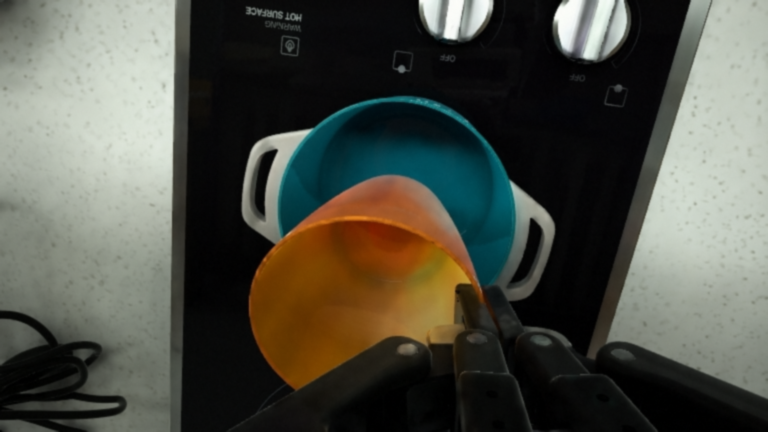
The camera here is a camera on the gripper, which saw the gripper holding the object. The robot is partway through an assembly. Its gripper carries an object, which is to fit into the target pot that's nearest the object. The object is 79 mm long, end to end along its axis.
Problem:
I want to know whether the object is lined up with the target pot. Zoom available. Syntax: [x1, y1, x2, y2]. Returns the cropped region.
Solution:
[180, 0, 610, 430]
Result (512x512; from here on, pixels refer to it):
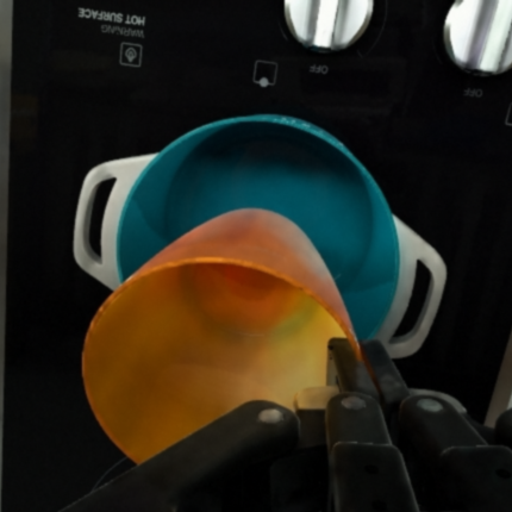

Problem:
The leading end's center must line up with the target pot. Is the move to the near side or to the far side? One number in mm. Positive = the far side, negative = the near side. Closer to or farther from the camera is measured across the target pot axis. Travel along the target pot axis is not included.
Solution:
0

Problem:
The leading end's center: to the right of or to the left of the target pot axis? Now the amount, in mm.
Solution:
0 mm

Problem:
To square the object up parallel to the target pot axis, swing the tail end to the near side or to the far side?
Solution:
near side

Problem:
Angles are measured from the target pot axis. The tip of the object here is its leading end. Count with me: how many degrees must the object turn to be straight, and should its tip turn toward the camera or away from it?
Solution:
8 degrees, away from the camera.
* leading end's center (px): (253,267)
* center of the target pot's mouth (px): (254,263)
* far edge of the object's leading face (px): (237,319)
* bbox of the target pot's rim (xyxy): [120, 122, 394, 387]
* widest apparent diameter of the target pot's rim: 276 px
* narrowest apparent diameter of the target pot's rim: 263 px
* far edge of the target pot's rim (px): (217,381)
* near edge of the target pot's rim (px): (296,127)
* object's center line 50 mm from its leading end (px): (235,334)
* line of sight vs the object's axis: 26°
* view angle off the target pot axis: 18°
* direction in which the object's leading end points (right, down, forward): [0.14, -0.41, 0.90]
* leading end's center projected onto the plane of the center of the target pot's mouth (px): (254,264)
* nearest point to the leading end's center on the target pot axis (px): (253,266)
